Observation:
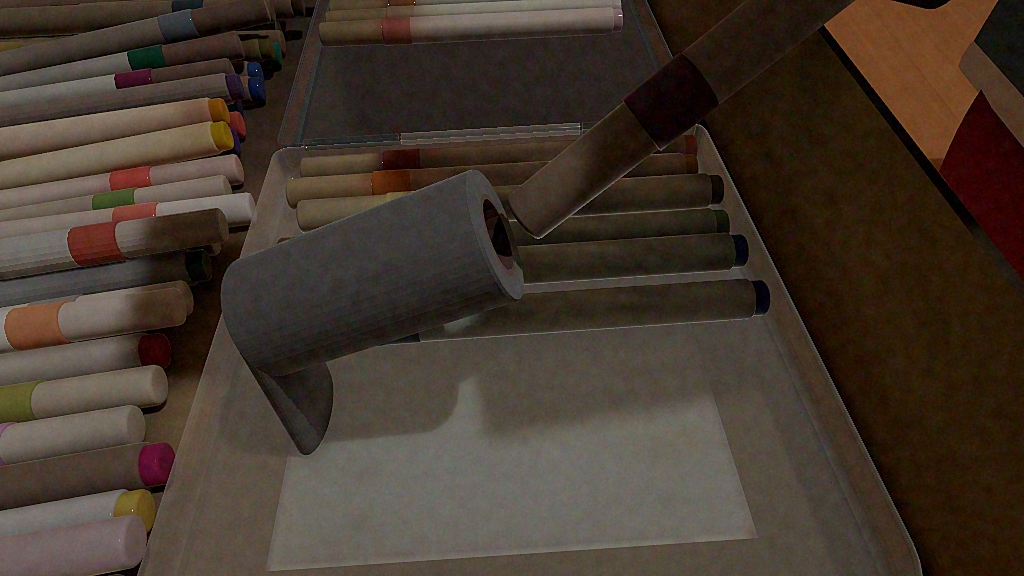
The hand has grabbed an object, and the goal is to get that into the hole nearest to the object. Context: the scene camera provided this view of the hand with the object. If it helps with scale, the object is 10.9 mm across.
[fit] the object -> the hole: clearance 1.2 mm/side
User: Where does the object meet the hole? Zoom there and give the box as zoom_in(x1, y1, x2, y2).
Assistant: zoom_in(370, 90, 710, 430)
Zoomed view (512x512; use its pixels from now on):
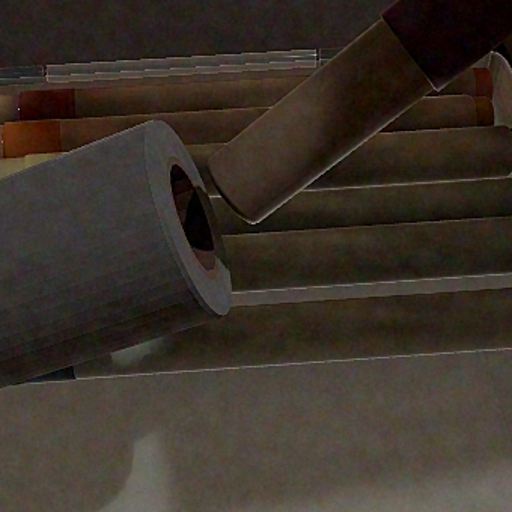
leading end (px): (228, 194)
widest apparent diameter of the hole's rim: 113 px
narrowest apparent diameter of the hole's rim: 26 px
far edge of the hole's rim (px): (205, 213)
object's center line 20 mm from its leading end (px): (362, 89)
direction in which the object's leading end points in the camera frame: [-0.77, 0.58, 0.28]
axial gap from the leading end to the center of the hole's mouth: 4.0 mm
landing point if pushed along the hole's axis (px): (198, 205)
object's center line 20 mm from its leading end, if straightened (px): (388, 138)

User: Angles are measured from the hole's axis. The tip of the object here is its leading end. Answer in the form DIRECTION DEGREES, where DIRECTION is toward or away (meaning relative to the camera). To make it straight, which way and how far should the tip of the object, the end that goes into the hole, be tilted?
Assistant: toward 2

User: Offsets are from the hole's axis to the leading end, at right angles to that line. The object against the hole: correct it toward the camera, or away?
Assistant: toward the camera

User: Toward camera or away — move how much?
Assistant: 4.5 mm toward the camera.

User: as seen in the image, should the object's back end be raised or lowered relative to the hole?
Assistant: it should be lowered.
